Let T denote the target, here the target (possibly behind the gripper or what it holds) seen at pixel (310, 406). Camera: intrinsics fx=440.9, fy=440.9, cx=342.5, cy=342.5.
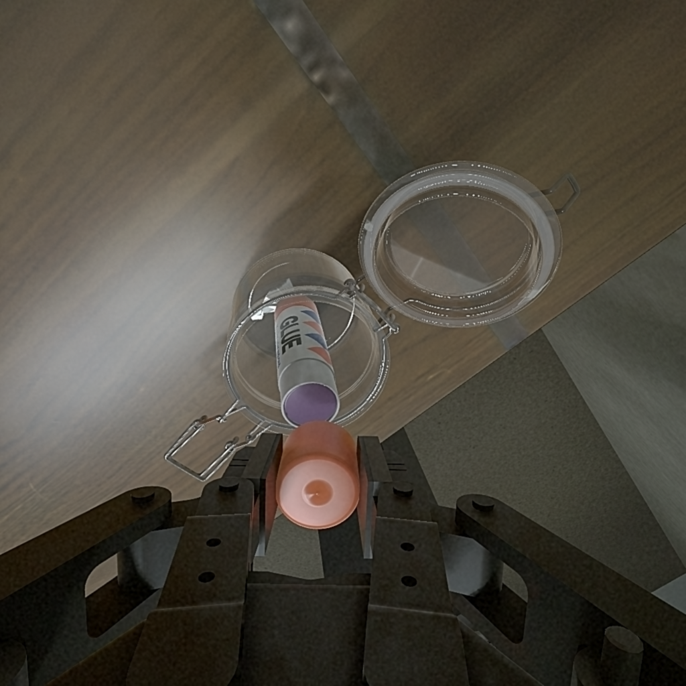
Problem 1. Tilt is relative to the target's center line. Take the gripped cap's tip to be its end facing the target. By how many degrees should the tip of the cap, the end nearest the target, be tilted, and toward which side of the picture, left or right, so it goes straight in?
6.1° to the left

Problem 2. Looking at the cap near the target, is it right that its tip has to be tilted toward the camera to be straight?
Yes
